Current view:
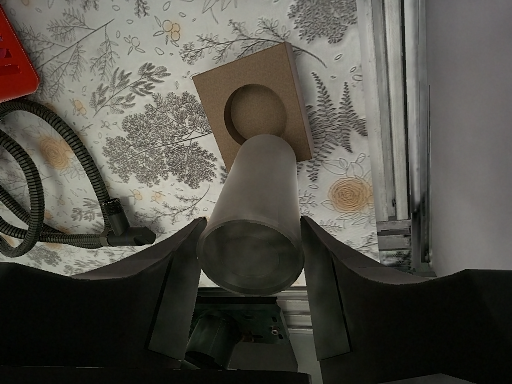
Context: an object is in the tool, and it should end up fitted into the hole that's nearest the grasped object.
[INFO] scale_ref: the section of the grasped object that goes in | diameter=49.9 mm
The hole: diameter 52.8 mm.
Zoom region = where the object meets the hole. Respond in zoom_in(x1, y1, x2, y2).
zoom_in(100, 40, 370, 310)
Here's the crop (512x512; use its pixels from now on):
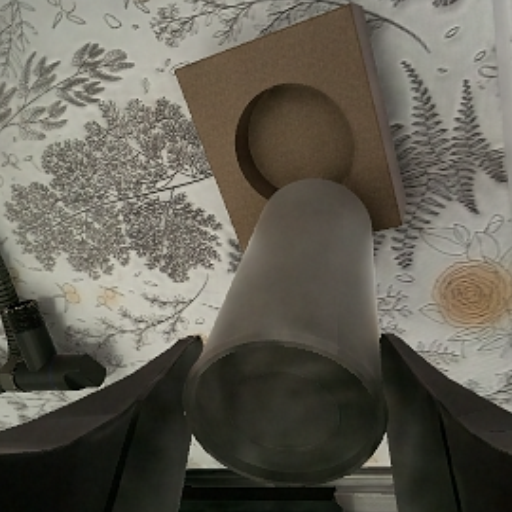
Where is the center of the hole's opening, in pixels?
(293, 149)
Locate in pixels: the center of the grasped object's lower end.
(315, 231)
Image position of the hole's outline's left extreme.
(234, 146)
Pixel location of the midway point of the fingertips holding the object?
(292, 332)
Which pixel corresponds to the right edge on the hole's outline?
(354, 152)
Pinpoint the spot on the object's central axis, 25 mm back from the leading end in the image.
(310, 257)
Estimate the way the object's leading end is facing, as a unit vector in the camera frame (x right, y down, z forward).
[0.10, -0.51, 0.85]
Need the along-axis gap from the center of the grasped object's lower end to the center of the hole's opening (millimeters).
7.3
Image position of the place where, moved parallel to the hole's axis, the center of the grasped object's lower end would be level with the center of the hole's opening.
(318, 226)
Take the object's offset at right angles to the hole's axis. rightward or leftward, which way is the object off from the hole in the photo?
rightward
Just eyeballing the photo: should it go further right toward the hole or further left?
It should go further left.
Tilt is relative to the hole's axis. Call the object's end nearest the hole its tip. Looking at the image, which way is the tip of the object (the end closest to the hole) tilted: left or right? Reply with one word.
left
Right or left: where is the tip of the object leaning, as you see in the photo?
left
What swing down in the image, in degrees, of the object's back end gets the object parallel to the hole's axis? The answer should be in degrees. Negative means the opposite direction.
-3
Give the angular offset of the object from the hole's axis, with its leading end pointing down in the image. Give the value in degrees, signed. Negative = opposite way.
-3
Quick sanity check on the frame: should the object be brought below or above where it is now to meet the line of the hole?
Above
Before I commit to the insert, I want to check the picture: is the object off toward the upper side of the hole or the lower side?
It's off toward the lower side in the picture.
